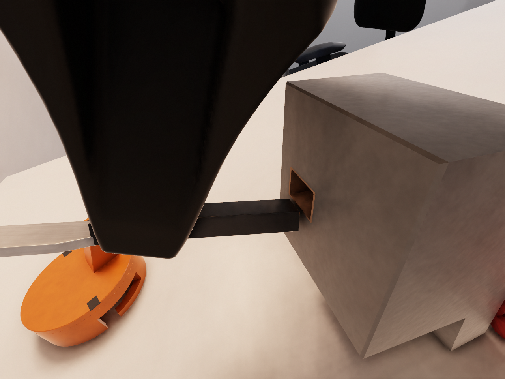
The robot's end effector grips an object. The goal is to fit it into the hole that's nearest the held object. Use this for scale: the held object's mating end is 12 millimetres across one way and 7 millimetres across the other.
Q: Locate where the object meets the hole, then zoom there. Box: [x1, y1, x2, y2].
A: [170, 130, 330, 290]
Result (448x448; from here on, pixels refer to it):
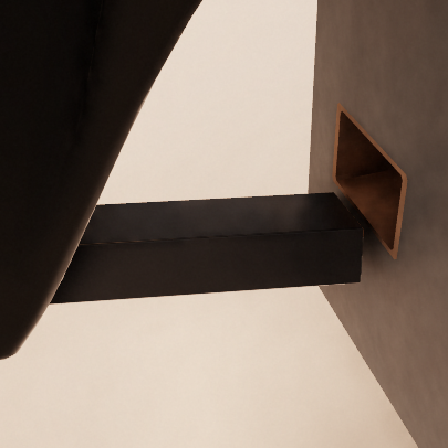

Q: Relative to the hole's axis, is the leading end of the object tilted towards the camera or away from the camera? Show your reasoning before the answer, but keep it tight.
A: If it were straight, the object would be seen about 68° from end-on
It's seen about 74° from end-on
Its rear end leans 74 - 68 = 6° away from the camera, so its leading end points towards the camera
Answer: Towards

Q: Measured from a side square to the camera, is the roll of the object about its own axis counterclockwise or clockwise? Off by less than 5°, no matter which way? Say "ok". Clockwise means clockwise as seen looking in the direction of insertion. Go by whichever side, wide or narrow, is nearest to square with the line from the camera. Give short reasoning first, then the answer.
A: Across its leading end, its midline runs from [346, 261] to [349, 208]
Square to the camera, that would run from [349, 264] to [345, 206]
So it's rolled about 24° clockwise
Answer: Clockwise

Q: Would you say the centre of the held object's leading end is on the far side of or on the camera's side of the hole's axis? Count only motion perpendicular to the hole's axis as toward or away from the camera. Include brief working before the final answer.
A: Leading end at [347, 235], hole at [365, 178]
Gap along the axis ≈ 1.7 mm
Pushed straight in, it lands at [360, 232]
Its miss has a component of 17.8 px away from the camera
Scale that way ≈ 3.42 px/mm
Offset = 17.8 / 3.42 = 5.2 mm
Answer: Far side

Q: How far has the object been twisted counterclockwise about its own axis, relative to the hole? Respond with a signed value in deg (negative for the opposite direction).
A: 15

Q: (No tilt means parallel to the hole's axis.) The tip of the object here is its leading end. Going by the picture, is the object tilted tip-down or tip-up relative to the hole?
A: tip-down

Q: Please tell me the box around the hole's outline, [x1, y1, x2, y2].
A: [335, 109, 402, 252]

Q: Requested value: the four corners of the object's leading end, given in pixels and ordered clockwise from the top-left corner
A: [335, 191], [364, 227], [361, 284], [332, 242]

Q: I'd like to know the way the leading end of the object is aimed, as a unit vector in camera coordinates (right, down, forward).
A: [0.99, -0.05, 0.14]
